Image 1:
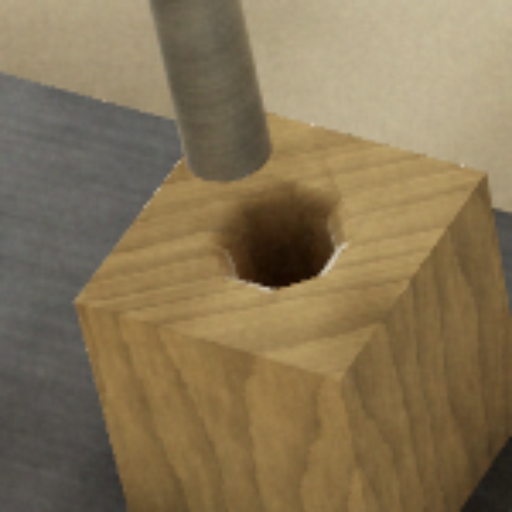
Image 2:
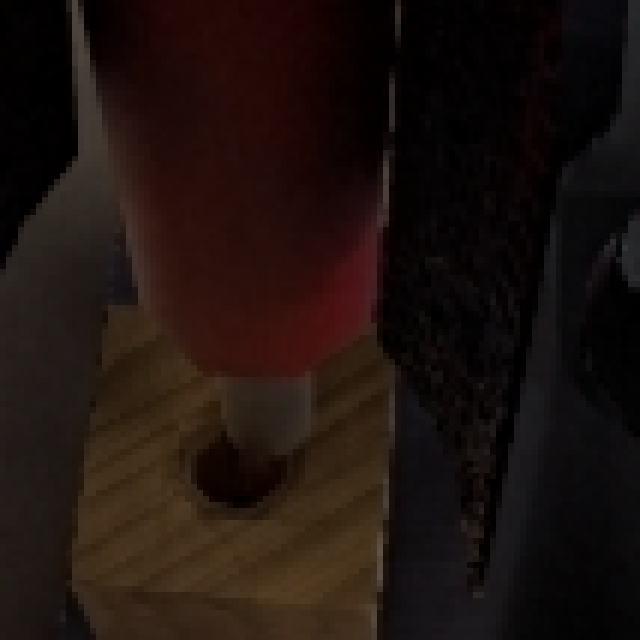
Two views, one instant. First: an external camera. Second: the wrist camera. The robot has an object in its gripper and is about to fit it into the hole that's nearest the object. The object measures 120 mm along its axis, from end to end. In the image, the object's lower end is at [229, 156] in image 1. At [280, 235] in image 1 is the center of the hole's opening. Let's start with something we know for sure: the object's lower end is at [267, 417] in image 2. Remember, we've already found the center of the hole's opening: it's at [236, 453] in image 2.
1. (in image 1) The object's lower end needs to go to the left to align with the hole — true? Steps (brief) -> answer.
Leading end at [229, 156], hole at [280, 235]
Gap along the axis ≈ 10.2 mm
Pushed straight in, it lands at [246, 232]
Its miss has a component of 32.4 px to the left
Scale that way ≈ 10.3 px/mm
Offset = 32.4 / 10.3 = 3.1 mm
Final answer: No
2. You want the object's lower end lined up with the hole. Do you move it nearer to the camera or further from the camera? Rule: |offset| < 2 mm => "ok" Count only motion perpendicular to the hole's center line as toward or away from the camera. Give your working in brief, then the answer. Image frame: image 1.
Image 1: leading end at [229, 156], hole at [280, 235]
Image 2: leading end at [267, 417], hole at [236, 453]
Let g be the gap along the axis, d the offset away from image 1's camera, and s the offset to the right in image 1
s ≈ -3.1 mm
In image 1 it looks 8.4 mm out along the axis: 0.72 g + 0.69 d = 8.4
In image 2 it looks 2.9 mm out along the axis: 0.3 g - 0.88 d - 0.38 s = 2.9
Solving: g = 10.2 mm, d = 1.5 mm
Final answer: ok
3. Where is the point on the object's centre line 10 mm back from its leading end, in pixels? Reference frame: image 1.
[212, 78]
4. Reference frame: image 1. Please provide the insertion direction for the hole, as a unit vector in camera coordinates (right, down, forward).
[0.19, 0.62, 0.76]
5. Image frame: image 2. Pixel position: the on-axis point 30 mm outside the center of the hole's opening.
[220, 352]
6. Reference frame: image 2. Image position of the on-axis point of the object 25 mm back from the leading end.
[263, 333]
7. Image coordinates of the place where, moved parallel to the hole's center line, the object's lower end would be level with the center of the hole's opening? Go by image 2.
[271, 448]
